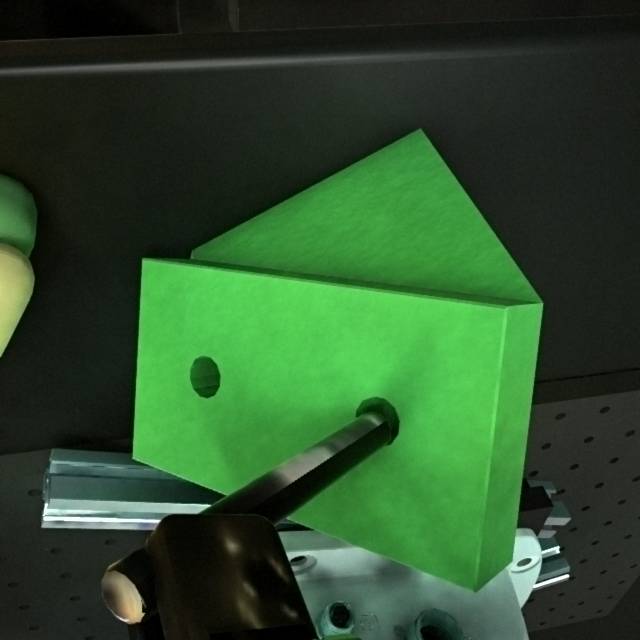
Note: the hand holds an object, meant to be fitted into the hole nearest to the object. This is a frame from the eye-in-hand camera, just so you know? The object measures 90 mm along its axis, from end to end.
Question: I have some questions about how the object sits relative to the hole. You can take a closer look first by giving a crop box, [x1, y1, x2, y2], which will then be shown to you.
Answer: [260, 350, 420, 510]
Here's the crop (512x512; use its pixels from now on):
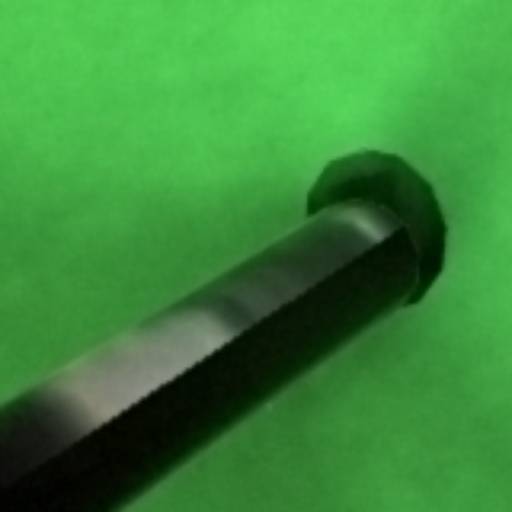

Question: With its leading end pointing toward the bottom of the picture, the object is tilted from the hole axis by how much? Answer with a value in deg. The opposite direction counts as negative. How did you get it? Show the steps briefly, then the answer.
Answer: Leading end at (373, 251)
30 mm back along its center line: (184, 376)
If it were straight, that would be at (144, 325)
The difference has a component of 60.6 px toward the bottom of the picture
At about 14.66 px/mm, that's 60.6 / 14.66 = 4.1 mm
Its back end leans asin(4.1 / 30) = 8° that way, so its leading end points toward the top of the picture
Final answer: -8

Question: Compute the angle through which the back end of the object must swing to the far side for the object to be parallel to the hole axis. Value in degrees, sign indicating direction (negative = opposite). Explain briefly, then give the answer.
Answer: Leading end at (373, 251)
30 mm back along its center line: (184, 376)
If it were straight, that would be at (144, 325)
The difference has a component of 20.5 px to the near side
At about 11.12 px/mm, that's 20.5 / 11.12 = 1.8 mm
Its back end leans asin(1.8 / 30) = 3° that way, so its leading end points to the far side
Final answer: 3

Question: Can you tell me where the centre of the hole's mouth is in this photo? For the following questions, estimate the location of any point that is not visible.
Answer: (374, 230)

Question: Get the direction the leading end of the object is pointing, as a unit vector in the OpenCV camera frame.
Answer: [0.50, -0.16, 0.85]

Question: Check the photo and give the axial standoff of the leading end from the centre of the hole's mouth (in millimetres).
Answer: 1.2

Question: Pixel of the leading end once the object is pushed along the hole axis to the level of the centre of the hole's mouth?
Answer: (381, 248)
